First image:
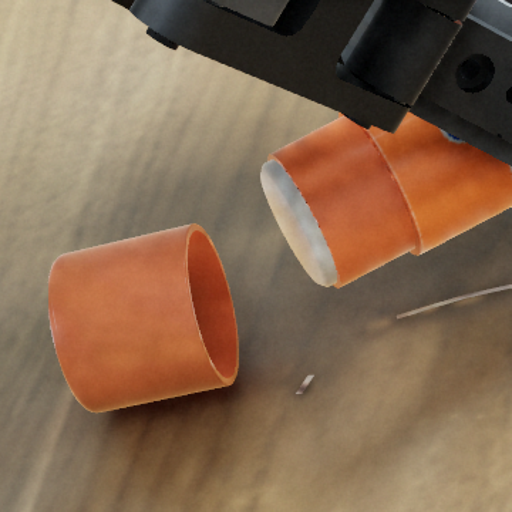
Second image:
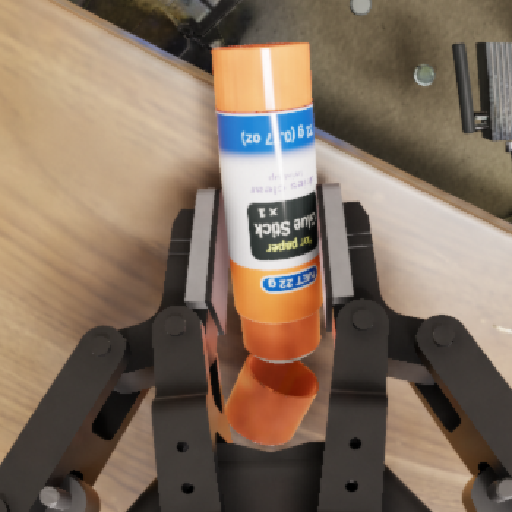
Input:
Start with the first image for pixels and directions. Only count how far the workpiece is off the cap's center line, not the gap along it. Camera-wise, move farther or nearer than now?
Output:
Nearer
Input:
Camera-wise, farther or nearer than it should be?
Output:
Farther
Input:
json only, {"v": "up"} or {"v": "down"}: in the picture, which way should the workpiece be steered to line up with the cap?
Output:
{"v": "down"}
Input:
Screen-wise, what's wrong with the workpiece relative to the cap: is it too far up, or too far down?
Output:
It's too far up on the screen.
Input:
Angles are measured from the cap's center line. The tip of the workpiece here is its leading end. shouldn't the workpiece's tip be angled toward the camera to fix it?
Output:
no
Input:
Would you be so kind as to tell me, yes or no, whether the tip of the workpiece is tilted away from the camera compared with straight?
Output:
No
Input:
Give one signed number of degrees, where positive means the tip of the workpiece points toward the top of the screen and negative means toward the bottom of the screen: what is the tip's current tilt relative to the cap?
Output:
-14.9
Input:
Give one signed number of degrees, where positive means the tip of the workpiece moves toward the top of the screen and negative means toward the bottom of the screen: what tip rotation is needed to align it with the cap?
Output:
14.9
